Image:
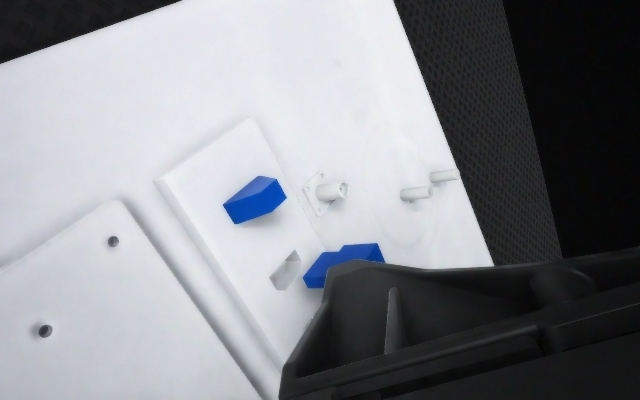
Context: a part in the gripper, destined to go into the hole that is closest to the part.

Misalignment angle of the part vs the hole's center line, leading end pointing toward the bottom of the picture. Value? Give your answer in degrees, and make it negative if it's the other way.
2

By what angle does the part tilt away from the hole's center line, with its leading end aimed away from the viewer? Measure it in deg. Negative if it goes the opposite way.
-5

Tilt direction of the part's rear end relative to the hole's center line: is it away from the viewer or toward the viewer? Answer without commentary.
away

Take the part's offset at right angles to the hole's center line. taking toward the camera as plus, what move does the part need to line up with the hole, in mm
+5.5 mm

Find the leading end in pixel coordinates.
[316, 272]

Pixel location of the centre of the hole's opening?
[288, 272]

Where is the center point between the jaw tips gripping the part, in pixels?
[349, 277]

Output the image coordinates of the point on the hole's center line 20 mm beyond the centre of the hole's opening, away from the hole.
[322, 272]

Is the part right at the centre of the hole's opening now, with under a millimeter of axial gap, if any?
no

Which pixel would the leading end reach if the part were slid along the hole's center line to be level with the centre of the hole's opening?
[297, 272]
